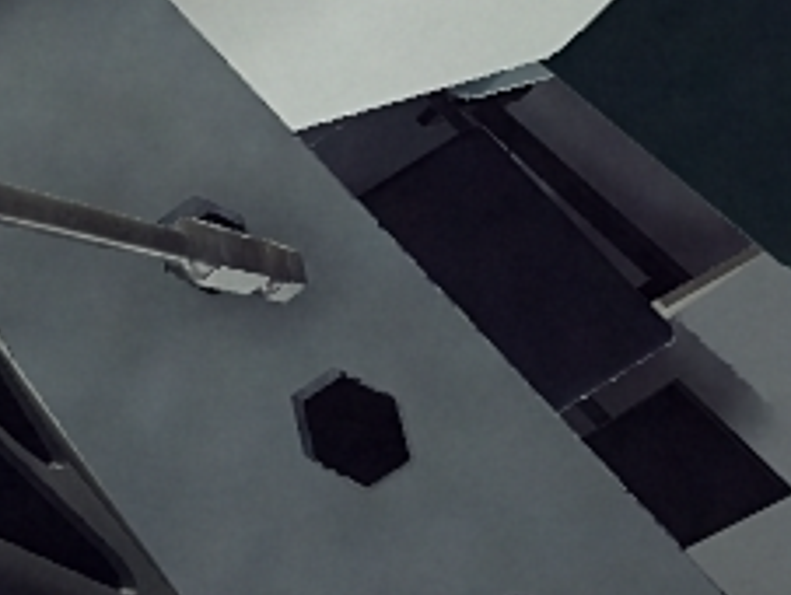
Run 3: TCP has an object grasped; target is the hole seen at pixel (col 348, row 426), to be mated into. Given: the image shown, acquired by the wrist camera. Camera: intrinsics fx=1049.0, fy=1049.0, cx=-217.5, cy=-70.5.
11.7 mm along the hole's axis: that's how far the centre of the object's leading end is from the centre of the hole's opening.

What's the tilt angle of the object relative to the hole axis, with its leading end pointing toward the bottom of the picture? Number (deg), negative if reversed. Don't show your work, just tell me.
-2
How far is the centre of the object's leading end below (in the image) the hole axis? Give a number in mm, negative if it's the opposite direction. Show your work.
Leading end at (281, 272), hole at (348, 426)
Gap along the axis ≈ 11.7 mm
Pushed straight in, it lands at (294, 286)
Its miss has a component of 144.8 px toward the top of the picture
Scale that way ≈ 8.67 px/mm
Offset = 144.8 / 8.67 = 16.7 mm
Answer: -16.7
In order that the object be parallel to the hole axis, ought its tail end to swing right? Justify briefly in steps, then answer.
Leading end at (281, 272)
50 mm back along its center line: (71, 221)
If it were straight, that would be at (197, 178)
The difference has a component of 134.5 px left
At about 11.44 px/mm, that's 134.5 / 11.44 = 11.8 mm
Its tail end leans asin(11.8 / 50) = 14° that way, so its leading end points right
Answer: yes
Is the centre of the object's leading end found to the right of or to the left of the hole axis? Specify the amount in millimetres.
left, 2.6 mm
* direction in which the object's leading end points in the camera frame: [0.69, 0.31, 0.65]
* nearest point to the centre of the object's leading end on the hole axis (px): (338, 421)
